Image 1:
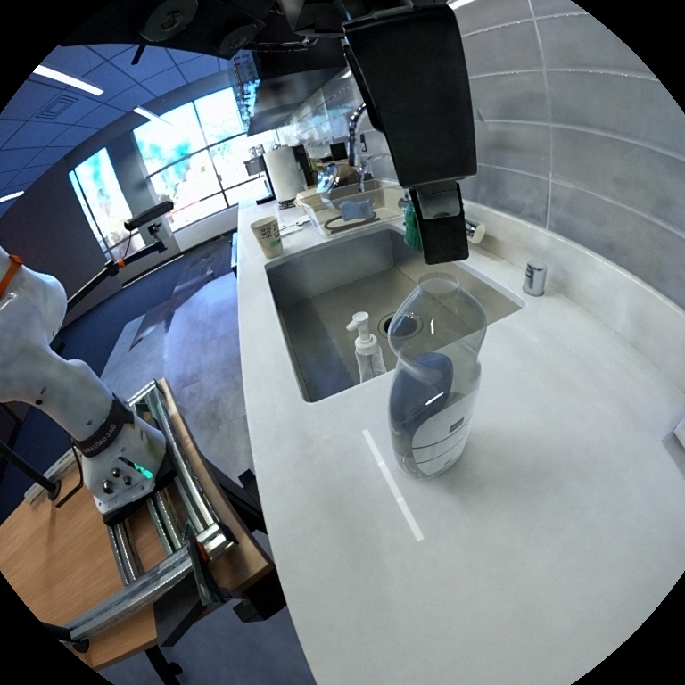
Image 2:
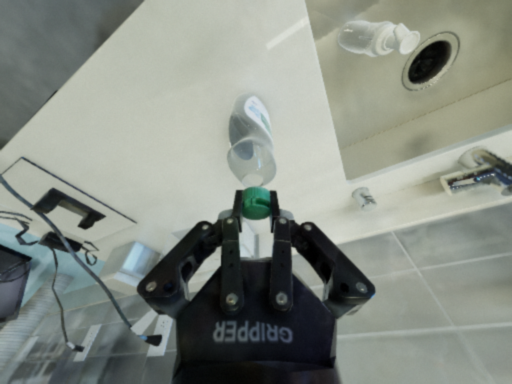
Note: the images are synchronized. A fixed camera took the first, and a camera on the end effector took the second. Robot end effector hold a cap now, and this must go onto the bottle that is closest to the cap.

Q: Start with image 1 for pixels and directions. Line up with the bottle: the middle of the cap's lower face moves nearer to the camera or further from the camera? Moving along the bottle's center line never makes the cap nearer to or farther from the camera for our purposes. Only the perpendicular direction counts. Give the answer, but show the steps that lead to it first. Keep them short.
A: Image 1: leading end at [432, 243], bottle at [438, 288]
Image 2: leading end at [255, 195], bottle at [252, 179]
Let g be the gap along the axis, d the offset away from image 1's camera, and s the offset to the right in image 1
s ≈ -2.4 mm
In image 1 it looks 23.9 mm out along the axis: 0.85 g + 0.53 d = 23.9
In image 2 it looks 3.2 mm across the axis (right is positive): 1.0 d - 0.1 s = 3.2
Solving: g = 26.3 mm, d = 3.0 mm
Answer: Nearer

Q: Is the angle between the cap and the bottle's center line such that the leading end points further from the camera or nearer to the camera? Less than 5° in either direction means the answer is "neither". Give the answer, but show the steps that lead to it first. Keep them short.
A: Leading end at [432, 243]
10 mm back along its center line: [434, 225]
If it were straight, that would be at [431, 225]
The difference has a component of 0.0 px nearer to the camera
At about 0.64 px/mm, that's 0.0 / 0.64 = 0.0 mm
Its back end leans asin(0.0 / 10) = 0° that way
Answer: neither

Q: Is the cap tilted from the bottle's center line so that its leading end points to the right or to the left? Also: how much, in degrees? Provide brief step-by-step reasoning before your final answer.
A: Leading end at [432, 243]
10 mm back along its center line: [434, 225]
If it were straight, that would be at [431, 225]
The difference has a component of 3.6 px to the right
At about 1.94 px/mm, that's 3.6 / 1.94 = 1.9 mm
Its back end leans asin(1.9 / 10) = 11° that way, so its leading end points to the left
Answer: 11° left
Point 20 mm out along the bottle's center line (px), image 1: [437, 256]
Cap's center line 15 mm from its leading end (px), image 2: [255, 208]
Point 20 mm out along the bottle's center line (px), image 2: [252, 192]
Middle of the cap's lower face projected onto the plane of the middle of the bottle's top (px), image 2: [255, 178]
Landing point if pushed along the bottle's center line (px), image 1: [434, 286]
